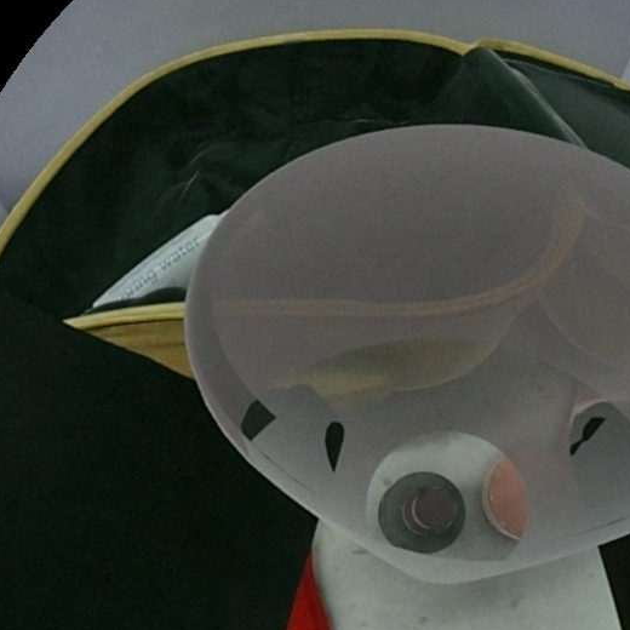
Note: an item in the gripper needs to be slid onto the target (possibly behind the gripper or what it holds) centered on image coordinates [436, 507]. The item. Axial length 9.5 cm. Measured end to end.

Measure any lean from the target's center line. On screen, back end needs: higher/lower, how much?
Lower, 10°
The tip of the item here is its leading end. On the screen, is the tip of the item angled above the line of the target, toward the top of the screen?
No
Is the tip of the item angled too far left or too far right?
Too far right
